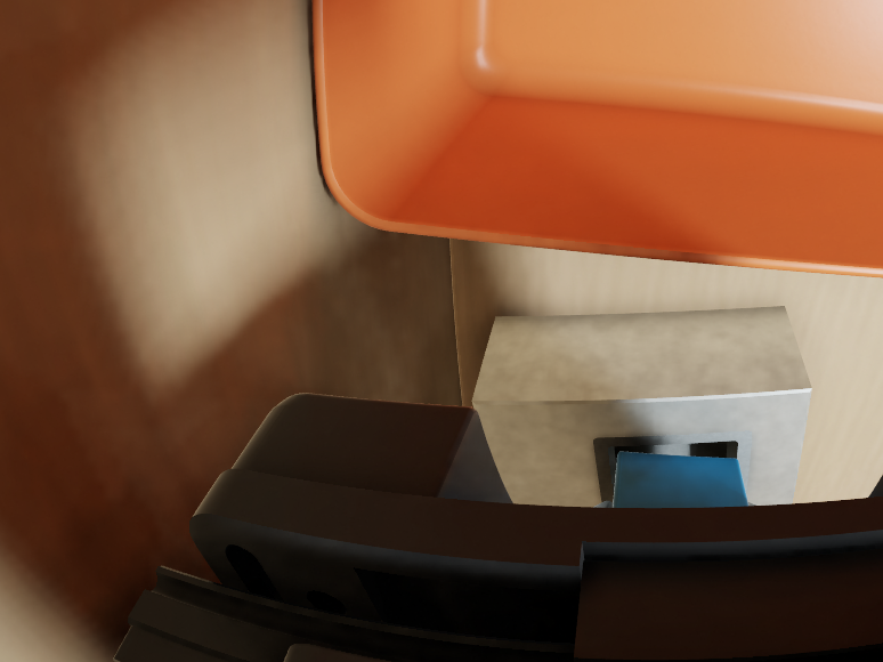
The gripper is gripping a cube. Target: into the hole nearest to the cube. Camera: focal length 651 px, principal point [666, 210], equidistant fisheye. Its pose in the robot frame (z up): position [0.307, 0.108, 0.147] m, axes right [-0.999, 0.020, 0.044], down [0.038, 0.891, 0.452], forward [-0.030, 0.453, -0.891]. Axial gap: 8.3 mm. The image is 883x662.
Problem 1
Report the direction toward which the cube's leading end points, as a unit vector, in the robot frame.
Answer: [-0.02, 0.29, -0.96]
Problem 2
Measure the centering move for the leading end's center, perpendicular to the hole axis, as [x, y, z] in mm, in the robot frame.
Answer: [-0.6, 3.0, 0.0]
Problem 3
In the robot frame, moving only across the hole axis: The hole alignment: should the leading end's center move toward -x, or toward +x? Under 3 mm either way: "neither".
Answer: neither
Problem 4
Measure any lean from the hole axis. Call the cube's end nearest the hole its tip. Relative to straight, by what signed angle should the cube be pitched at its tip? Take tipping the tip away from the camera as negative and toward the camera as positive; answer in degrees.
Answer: +17°
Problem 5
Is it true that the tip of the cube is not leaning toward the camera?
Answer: Yes
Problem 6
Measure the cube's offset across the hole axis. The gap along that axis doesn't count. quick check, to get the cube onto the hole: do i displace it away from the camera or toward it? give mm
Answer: away from the camera, 3.0 mm
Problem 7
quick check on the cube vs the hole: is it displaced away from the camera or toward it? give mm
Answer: toward the camera, 3.0 mm
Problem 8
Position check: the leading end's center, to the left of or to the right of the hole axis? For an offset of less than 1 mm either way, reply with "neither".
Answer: neither
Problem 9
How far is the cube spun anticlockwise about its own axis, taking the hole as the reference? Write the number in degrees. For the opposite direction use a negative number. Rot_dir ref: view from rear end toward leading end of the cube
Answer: -7
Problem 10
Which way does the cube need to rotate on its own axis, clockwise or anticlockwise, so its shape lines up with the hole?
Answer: anticlockwise
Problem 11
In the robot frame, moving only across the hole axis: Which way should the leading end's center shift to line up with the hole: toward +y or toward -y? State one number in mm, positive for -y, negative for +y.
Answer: -3.0
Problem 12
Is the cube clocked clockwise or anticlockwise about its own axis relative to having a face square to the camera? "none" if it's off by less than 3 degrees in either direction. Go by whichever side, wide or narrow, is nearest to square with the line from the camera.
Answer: clockwise
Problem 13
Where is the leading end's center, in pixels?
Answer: [673, 501]
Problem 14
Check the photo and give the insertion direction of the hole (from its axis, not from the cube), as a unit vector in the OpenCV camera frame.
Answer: [-0.04, -0.45, 0.89]
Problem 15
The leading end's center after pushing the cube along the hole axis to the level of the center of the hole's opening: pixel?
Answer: [671, 477]
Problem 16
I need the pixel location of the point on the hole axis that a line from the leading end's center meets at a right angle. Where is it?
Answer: [675, 508]
